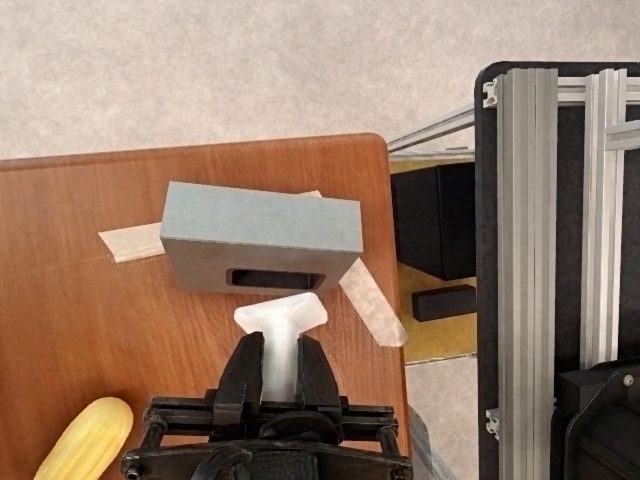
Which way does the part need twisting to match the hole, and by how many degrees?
Clockwise, 31°
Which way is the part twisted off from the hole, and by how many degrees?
Counterclockwise, 31°
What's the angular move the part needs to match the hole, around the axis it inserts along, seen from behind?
31 degrees clockwise
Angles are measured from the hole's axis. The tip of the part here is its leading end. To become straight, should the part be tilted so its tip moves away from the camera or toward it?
It should be tilted so its tip moves toward the camera.
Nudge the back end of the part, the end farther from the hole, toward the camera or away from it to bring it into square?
Away from it
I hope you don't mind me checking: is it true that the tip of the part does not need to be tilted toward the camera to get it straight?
No
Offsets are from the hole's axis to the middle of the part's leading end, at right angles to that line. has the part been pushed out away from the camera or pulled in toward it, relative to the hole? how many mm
pulled in toward the camera, 7.0 mm
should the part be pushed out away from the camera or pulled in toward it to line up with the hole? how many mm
pushed out away from the camera, 7.0 mm
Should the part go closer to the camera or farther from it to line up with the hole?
Farther
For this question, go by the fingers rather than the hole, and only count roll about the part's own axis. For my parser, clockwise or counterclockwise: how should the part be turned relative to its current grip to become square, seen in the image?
clockwise
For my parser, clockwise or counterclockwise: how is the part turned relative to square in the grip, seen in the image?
counterclockwise
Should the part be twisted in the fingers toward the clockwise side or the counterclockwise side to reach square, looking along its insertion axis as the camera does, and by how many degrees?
the clockwise side, 27 degrees
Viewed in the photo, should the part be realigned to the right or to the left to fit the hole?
Left
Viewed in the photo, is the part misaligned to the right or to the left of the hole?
Right
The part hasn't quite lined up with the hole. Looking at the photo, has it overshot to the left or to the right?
It has overshot to the right.
